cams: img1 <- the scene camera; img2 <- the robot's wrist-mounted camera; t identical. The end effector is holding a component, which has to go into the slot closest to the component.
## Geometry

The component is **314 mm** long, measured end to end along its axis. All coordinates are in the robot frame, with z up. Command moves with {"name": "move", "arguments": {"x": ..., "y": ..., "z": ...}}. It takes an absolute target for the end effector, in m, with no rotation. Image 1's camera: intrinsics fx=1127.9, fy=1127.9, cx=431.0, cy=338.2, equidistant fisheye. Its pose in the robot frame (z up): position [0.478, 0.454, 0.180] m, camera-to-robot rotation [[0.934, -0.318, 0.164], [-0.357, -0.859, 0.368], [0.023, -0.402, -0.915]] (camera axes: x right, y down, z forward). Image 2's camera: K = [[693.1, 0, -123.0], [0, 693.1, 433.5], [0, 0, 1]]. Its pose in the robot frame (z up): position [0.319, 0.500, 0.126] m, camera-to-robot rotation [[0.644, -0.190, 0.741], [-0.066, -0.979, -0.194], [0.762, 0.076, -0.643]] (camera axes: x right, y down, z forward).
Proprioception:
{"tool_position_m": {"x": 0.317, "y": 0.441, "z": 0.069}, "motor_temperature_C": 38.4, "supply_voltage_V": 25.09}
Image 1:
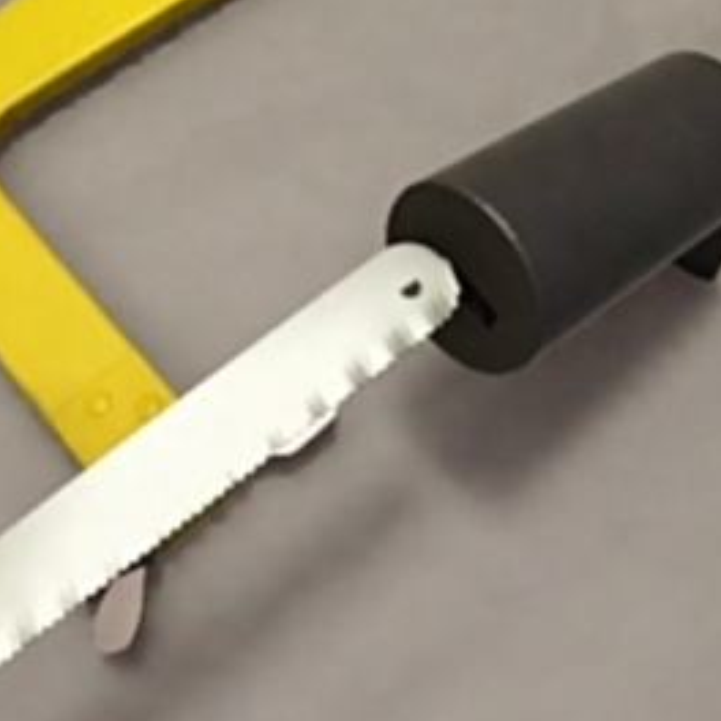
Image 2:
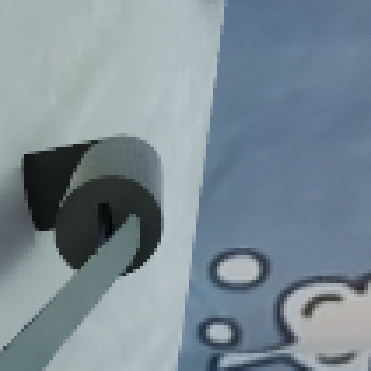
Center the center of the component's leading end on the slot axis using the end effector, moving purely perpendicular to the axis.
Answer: {"name": "move", "arguments": {"x": 0.315, "y": 0.440, "z": 0.061}}

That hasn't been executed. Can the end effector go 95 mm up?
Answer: {"name": "move", "arguments": {"x": 0.317, "y": 0.441, "z": 0.164}}
